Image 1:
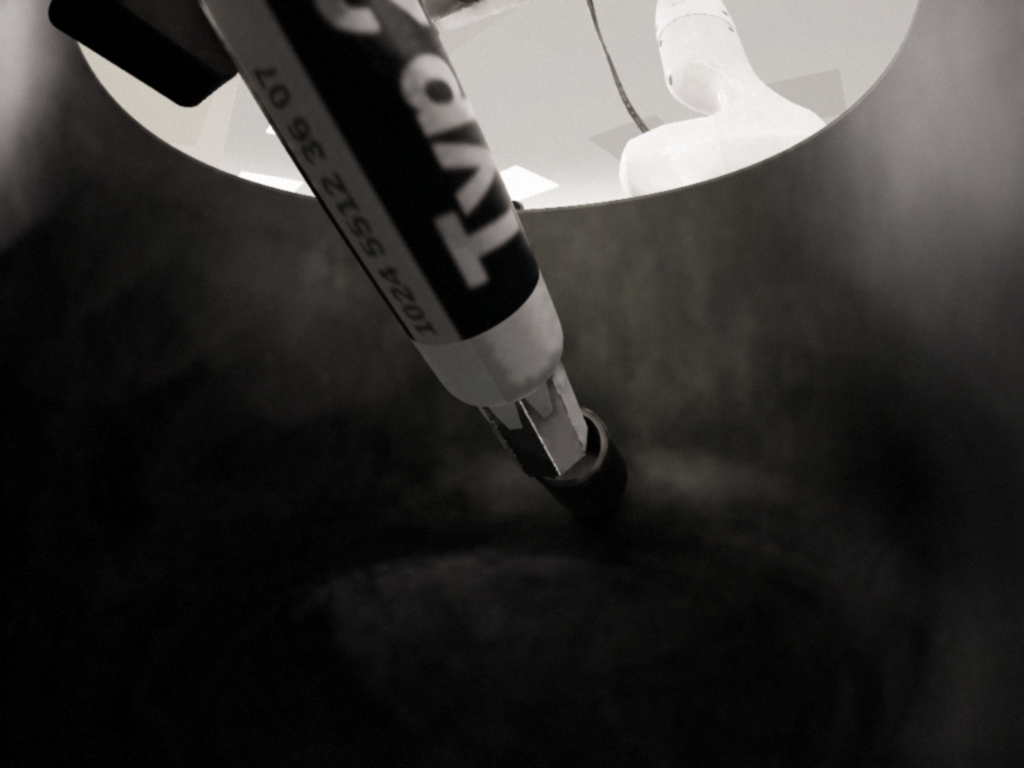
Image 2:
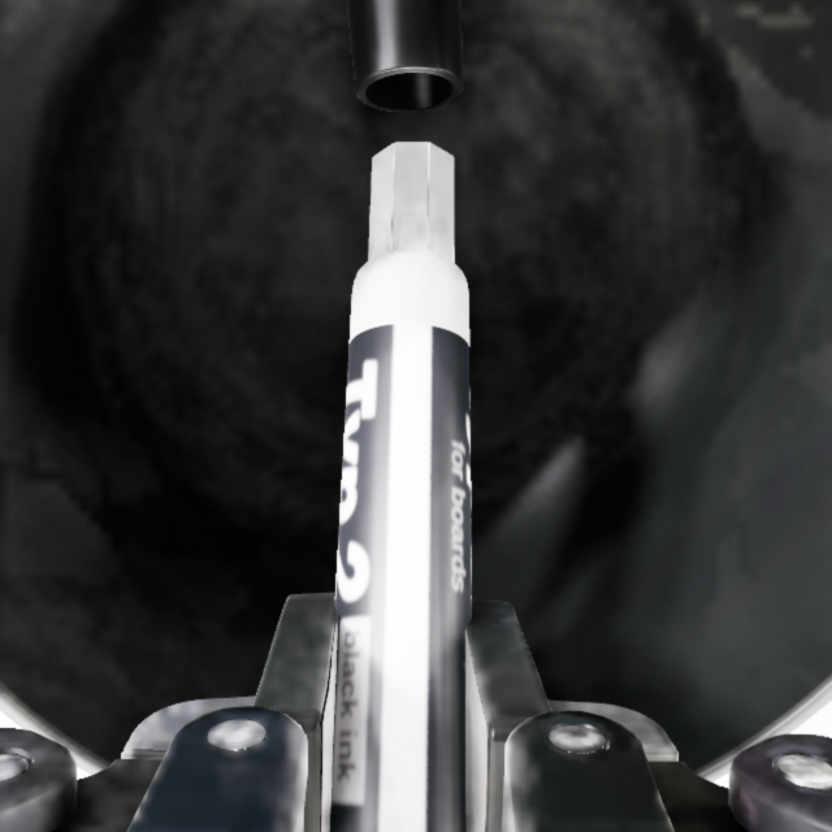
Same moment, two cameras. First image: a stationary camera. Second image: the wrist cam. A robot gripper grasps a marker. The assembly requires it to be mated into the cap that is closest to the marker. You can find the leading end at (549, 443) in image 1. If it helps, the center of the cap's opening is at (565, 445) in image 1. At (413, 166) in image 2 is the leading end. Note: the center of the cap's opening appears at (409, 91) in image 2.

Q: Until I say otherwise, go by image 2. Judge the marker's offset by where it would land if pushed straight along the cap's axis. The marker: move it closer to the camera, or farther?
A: Closer
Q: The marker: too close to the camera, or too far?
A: Too far
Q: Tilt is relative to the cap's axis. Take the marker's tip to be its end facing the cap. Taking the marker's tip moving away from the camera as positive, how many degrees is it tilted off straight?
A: 16°
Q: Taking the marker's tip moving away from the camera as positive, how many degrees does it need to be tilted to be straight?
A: -16°
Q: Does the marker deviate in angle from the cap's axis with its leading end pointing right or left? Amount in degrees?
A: 4 degrees right
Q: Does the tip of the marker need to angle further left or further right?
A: Further left
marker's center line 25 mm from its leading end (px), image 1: (487, 327)
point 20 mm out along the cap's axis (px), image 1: (533, 402)
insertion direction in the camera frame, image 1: [0.33, 0.43, 0.84]
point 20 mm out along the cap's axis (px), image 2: (417, 223)
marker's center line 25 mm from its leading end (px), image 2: (410, 315)
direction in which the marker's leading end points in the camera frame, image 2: [0.02, -0.94, 0.34]
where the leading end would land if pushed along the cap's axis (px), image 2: (409, 100)
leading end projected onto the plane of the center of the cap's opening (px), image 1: (564, 461)
